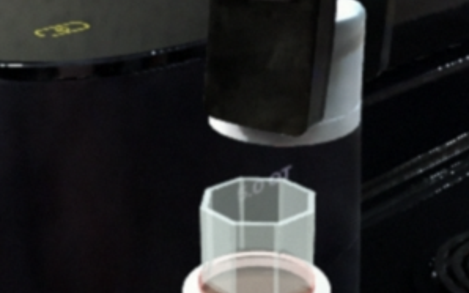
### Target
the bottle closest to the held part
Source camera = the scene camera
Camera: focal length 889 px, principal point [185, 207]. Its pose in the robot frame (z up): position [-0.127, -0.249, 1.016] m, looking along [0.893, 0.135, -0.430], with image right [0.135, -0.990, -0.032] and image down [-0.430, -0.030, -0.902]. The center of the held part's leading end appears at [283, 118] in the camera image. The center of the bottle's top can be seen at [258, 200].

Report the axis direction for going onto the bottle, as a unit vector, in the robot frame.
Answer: [0.00, 0.00, -1.00]
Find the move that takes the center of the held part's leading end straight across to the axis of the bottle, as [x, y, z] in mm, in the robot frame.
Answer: [-2.1, 4.8, 0.0]
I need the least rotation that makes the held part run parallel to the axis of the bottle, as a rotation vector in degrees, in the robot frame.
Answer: [-1, 0, 0]
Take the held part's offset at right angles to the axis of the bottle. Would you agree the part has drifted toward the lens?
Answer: No
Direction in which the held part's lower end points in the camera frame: [0.02, 0.90, 0.44]
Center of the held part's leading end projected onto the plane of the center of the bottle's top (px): [282, 196]
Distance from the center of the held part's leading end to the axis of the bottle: 5 mm
